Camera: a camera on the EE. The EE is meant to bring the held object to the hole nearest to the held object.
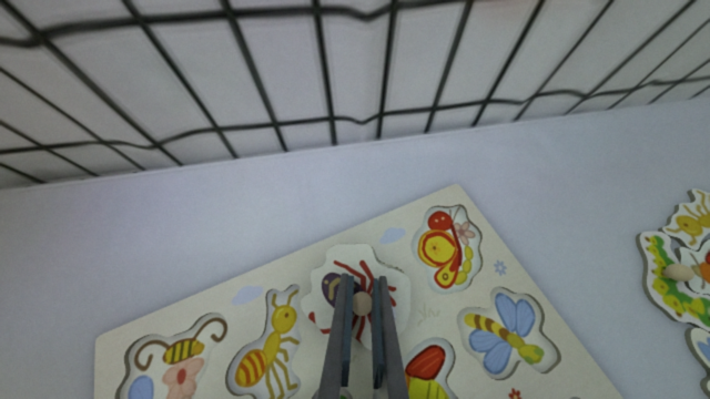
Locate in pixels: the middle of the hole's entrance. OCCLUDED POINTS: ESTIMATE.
(363, 287)
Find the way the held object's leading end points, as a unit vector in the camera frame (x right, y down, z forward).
[-0.01, 0.09, 1.00]
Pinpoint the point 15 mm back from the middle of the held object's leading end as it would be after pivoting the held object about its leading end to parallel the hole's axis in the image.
(356, 293)
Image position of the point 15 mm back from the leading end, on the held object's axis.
(357, 304)
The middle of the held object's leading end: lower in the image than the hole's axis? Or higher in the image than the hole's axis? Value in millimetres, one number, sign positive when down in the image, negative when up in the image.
7.4
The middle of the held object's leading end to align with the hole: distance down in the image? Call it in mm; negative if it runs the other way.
-7.4
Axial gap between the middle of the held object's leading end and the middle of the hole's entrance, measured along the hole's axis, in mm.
Unclear when looking along the axis: roughly 16 to 35 mm. A look from the side would settle it.
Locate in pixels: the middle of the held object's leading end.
(356, 295)
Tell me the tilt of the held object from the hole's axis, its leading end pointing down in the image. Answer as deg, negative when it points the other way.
-20
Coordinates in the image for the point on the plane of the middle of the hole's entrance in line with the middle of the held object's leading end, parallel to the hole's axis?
(357, 298)
